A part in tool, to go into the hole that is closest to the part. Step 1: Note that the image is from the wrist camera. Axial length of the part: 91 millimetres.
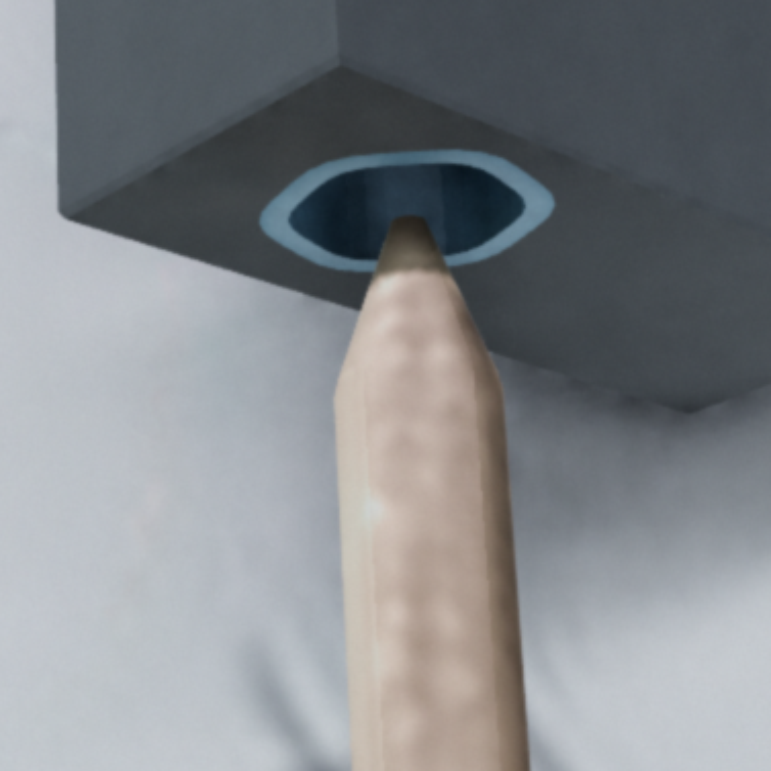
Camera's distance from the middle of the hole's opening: 18.3 cm

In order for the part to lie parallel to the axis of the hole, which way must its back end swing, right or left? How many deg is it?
0°
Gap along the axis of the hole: 2.0 mm
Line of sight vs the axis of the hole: 65°
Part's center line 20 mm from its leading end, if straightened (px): x=426, y=484
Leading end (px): x=408, y=222
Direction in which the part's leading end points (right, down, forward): [-0.05, -0.95, 0.32]
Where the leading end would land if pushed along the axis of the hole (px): x=406, y=197

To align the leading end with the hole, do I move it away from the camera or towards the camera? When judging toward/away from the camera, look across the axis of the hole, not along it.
Away
